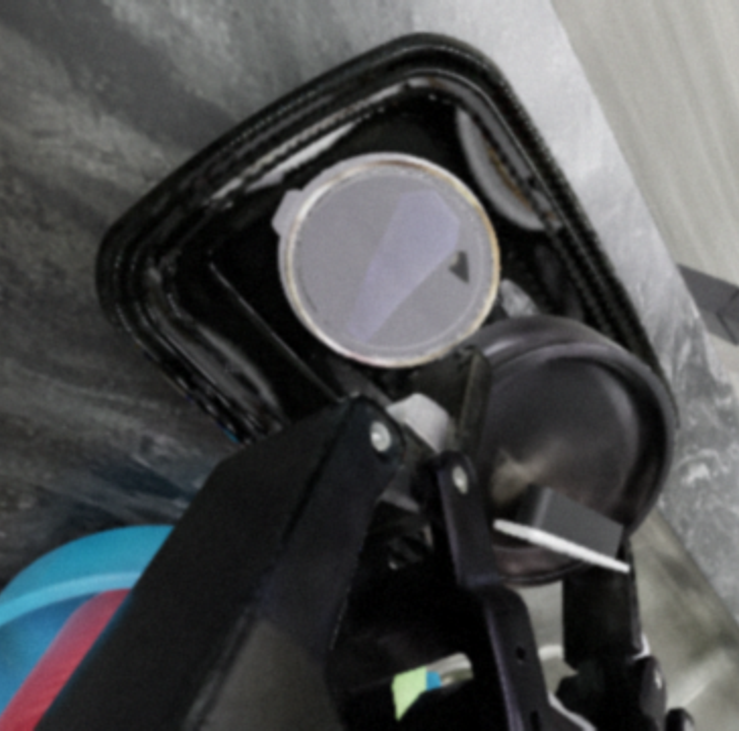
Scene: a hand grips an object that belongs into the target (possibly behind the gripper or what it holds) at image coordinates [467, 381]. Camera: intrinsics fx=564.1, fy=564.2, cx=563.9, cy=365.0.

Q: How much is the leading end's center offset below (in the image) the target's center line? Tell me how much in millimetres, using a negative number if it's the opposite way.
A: -8
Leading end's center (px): (526, 431)
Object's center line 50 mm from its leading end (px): (601, 527)
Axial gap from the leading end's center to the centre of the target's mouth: 61 mm
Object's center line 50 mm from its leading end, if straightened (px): (602, 530)
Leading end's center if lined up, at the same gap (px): (520, 456)
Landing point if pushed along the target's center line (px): (471, 361)
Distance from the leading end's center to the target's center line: 9 mm
